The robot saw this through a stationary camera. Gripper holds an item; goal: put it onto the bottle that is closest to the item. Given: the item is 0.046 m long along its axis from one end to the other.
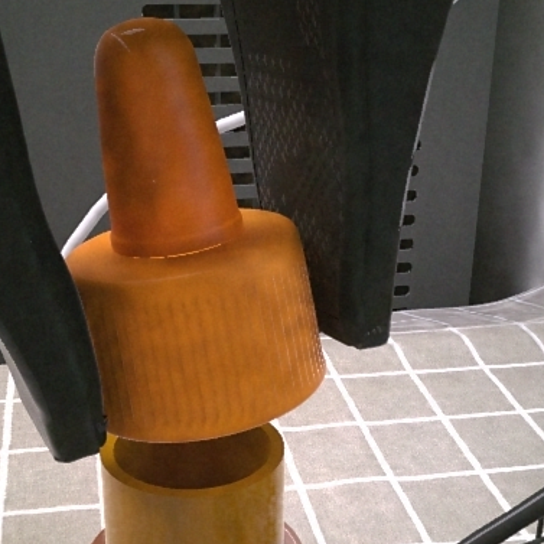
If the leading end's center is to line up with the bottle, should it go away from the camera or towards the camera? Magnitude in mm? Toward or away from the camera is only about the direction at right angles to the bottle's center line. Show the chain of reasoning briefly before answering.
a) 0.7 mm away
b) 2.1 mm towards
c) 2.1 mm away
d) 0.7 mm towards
Leading end at (206, 385), bottle at (193, 446)
Gap along the axis ≈ 10.3 mm
Pushed straight on, it lands at (207, 453)
Its miss has a component of 7.8 px towards the camera
Scale that way ≈ 3.77 px/mm
Offset = 7.8 / 3.77 = 2.1 mm
=> c
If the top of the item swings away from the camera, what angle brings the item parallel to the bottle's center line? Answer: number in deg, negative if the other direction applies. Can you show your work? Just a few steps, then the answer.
If it were straight, the item would be seen about 63° from end-on
It's seen about 66° from end-on
Its top leans 66 - 63 = 3° away from the camera, so its leading end points towards the camera
=> -3
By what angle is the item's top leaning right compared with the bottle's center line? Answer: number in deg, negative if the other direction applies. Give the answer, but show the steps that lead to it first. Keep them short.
Leading end at (206, 385)
30 mm back along its center line: (164, 158)
If it were straight, that would be at (203, 158)
The difference has a component of 38.9 px left
At about 8.48 px/mm, that's 38.9 / 8.48 = 4.6 mm
Its top leans asin(4.6 / 30) = 9° that way, so its leading end points right
=> -9
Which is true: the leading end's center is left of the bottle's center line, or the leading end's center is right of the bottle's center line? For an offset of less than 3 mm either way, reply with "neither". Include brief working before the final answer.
Leading end at (206, 385), bottle at (193, 446)
Gap along the axis ≈ 10.3 mm
Pushed straight on, it lands at (207, 453)
Its miss has a component of 14.0 px right
Scale that way ≈ 7.41 px/mm
Offset = 14.0 / 7.41 = 1.9 mm
=> neither
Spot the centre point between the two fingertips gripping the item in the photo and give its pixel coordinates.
(209, 368)
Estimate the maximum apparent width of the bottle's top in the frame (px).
184
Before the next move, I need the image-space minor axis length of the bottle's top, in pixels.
93
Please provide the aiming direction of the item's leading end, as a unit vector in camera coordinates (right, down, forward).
[0.13, 0.92, 0.38]
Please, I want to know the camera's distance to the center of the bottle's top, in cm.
13.8 cm
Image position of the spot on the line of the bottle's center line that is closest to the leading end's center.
(191, 378)
